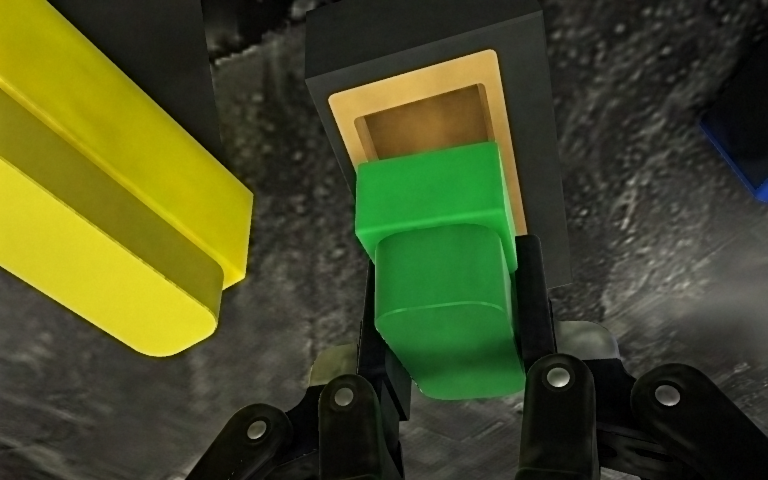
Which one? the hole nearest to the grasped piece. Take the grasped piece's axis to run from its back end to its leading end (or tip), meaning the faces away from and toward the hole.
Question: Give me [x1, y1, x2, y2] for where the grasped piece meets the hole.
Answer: [220, 10, 650, 440]
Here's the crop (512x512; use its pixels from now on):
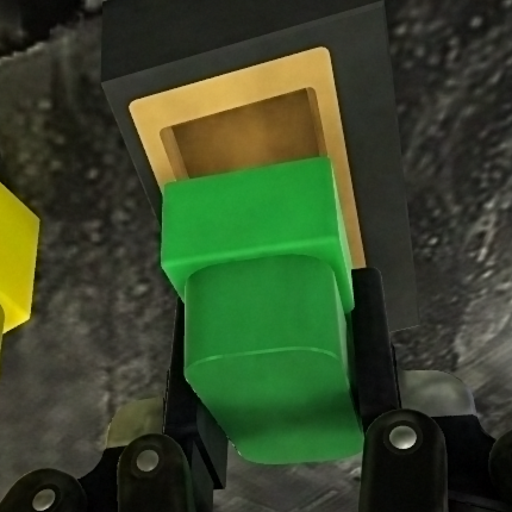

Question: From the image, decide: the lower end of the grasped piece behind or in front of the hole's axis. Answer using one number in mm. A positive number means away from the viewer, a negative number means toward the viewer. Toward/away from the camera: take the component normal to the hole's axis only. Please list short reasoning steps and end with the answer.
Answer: Leading end at (275, 257), hole at (267, 225)
Gap along the axis ≈ 11.1 mm
Pushed straight in, it lands at (267, 225)
Its miss has a component of 0.6 px toward the viewer
Scale that way ≈ 3.39 px/mm
Offset = 0.6 / 3.39 = 0.2 mm
So: -0.2

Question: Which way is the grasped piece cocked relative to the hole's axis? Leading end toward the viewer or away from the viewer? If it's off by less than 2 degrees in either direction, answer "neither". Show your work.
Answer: Leading end at (275, 257)
30 mm back along its center line: (283, 388)
If it were straight, that would be at (299, 364)
The difference has a component of 25.0 px away from the viewer
At about 3.3 px/mm, that's 25.0 / 3.3 = 7.6 mm
Its back end leans asin(7.6 / 30) = 15° that way, so its leading end points toward the viewer
So: Toward

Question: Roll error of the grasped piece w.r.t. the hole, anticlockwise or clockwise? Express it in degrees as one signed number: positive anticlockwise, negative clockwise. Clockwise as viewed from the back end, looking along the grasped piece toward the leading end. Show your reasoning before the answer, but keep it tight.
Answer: Across its leading end, its midline runs from (204, 268) to (348, 247)
Matched to the hole, that would run from (204, 267) to (348, 247)
So it's rolled about 1° anticlockwise
So: 1

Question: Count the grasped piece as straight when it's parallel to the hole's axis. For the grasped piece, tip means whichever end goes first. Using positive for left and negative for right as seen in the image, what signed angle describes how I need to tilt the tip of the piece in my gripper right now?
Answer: 8°

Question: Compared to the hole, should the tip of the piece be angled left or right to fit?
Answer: Left.
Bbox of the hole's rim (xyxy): [157, 85, 356, 333]
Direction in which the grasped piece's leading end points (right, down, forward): [0.00, -0.86, 0.52]
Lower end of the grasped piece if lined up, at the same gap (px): (275, 258)
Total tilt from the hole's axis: 17 degrees
